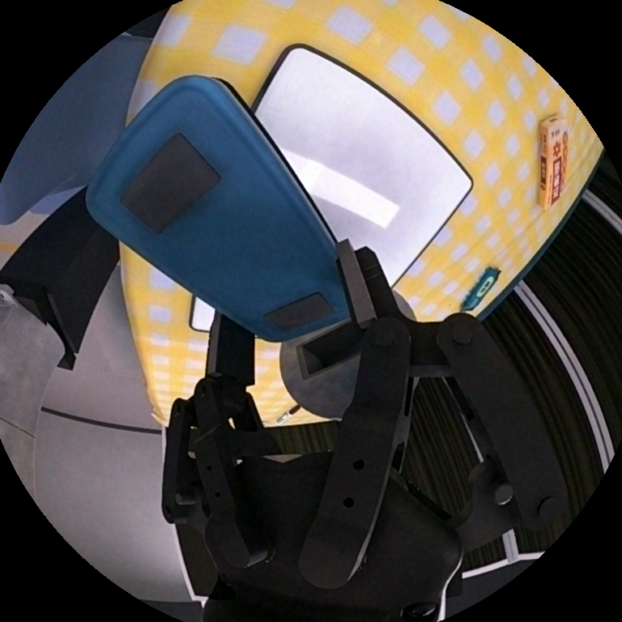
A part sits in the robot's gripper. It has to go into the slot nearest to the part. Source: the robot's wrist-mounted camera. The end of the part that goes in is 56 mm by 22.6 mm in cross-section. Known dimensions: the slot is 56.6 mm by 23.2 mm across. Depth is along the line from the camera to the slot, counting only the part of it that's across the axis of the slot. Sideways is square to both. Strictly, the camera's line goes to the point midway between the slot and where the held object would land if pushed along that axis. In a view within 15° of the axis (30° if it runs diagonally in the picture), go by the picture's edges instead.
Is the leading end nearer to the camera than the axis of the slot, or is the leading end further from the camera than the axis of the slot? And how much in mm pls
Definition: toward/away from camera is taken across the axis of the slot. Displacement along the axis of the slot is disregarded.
Further, 3.5 mm

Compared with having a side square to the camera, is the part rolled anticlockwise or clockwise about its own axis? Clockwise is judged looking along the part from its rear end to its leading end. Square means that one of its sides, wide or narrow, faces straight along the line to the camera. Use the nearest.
Clockwise

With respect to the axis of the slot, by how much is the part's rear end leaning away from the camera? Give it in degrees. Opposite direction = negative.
-1

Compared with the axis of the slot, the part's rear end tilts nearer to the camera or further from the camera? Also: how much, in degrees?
Nearer, 1°

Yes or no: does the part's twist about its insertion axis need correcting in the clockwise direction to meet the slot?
No

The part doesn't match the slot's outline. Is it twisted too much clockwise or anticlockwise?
clockwise
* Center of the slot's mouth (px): (342, 342)
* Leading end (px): (315, 313)
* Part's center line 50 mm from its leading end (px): (256, 253)
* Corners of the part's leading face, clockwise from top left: (279, 310), (350, 281), (359, 316), (280, 344)
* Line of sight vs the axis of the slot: 31°
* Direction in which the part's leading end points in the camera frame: [0.46, 0.46, 0.76]
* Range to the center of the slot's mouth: 14.9 cm
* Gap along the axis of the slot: 34.8 mm
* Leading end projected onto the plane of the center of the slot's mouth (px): (339, 338)
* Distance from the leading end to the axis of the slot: 3.5 mm
